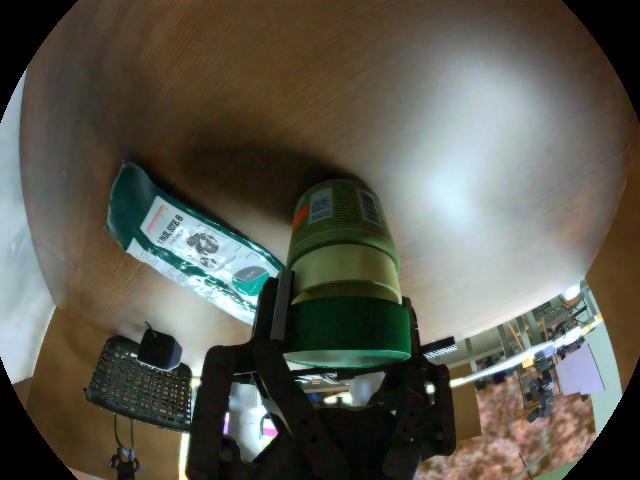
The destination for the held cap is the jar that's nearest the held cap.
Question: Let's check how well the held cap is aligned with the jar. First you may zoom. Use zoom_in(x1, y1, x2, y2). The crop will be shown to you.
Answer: zoom_in(240, 150, 480, 390)
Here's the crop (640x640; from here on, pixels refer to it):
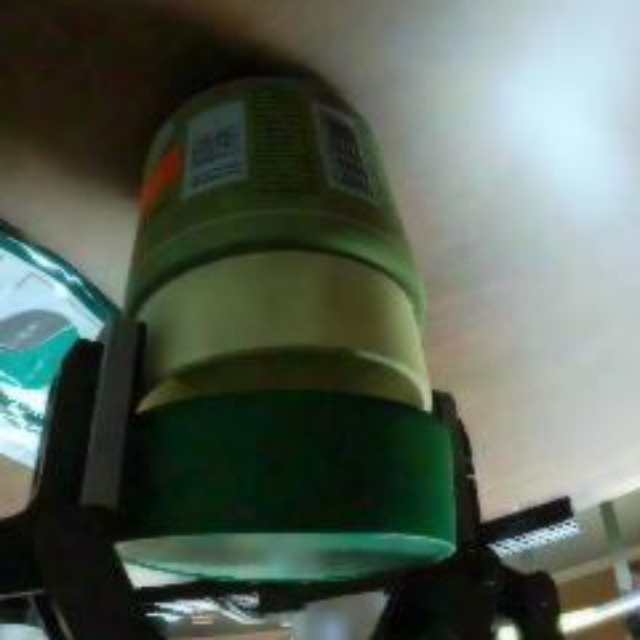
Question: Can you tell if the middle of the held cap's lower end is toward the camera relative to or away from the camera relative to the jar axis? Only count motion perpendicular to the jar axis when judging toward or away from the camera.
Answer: away
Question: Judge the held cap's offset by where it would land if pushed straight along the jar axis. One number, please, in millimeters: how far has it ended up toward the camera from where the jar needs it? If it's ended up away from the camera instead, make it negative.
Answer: -4.1 mm
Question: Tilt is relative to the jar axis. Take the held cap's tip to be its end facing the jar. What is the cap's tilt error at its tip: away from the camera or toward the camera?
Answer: The tip is off by 5° toward the camera.
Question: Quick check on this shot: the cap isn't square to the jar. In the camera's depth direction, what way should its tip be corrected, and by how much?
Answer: Away from the camera, 5°
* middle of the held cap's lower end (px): (281, 455)
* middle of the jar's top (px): (280, 427)
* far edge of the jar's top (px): (283, 481)
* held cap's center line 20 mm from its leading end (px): (280, 551)
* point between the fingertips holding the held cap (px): (281, 375)
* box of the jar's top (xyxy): [127, 344, 431, 481]
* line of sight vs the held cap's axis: 72 degrees
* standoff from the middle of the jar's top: 4.5 mm
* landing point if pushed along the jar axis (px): (280, 436)
